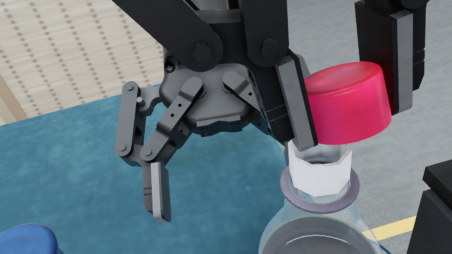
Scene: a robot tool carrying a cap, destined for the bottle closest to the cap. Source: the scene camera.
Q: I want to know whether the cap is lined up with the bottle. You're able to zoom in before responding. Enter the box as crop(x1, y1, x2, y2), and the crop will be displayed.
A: crop(260, 30, 440, 210)
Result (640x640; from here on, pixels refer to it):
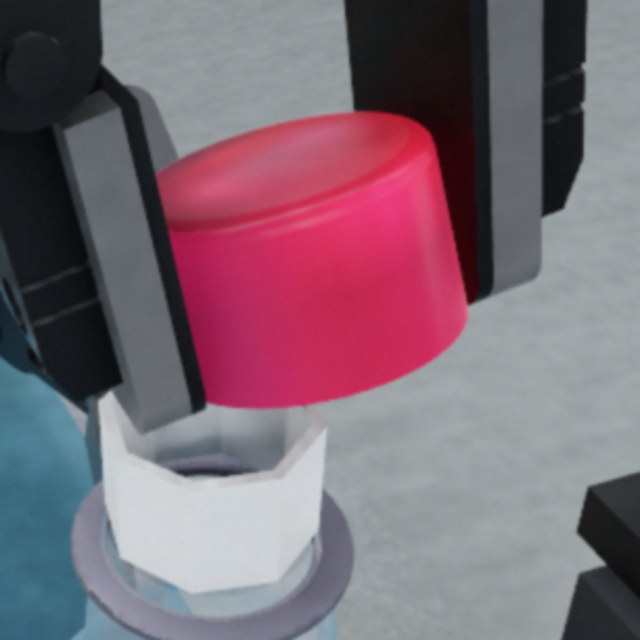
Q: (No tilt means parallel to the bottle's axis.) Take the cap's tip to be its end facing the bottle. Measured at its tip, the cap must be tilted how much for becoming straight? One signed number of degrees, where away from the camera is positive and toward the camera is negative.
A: +13°
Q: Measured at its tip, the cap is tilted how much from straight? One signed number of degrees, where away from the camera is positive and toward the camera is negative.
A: -13°
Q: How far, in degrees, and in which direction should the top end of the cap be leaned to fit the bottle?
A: 15° to the right
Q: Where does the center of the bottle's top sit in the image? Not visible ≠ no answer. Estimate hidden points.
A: (209, 413)
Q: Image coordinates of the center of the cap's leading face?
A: (311, 335)
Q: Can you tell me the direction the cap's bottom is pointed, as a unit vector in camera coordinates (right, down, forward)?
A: [0.33, 0.88, 0.34]
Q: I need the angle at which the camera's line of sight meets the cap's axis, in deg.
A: 65
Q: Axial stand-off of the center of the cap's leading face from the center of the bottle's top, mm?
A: 11 mm
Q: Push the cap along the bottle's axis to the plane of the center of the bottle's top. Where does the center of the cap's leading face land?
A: (305, 417)
